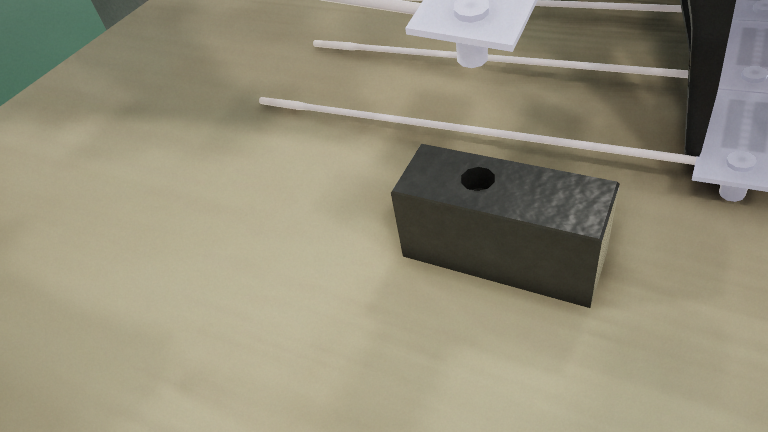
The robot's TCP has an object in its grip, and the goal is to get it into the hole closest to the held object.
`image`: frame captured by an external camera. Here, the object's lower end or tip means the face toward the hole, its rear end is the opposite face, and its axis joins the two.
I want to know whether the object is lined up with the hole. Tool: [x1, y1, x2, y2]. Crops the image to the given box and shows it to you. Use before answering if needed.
[330, 0, 630, 300]
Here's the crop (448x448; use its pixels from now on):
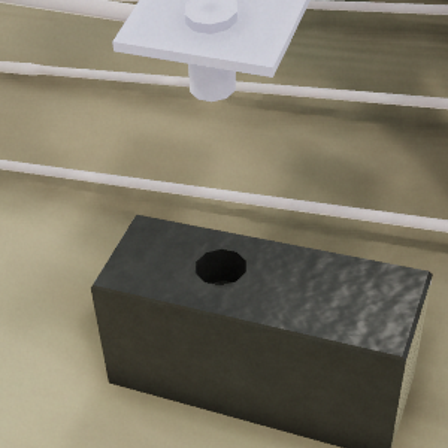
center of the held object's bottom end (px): (212, 86)
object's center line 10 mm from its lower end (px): (211, 21)
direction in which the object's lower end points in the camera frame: [0.13, 0.60, 0.79]
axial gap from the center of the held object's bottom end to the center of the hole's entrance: 3.32 cm
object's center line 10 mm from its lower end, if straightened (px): (209, 16)
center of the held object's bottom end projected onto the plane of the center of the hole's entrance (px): (220, 268)
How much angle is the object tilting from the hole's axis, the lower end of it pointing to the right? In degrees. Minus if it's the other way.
-1
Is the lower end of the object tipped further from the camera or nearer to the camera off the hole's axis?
further
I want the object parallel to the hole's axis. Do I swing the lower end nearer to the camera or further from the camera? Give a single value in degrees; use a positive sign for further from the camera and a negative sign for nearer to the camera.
-6
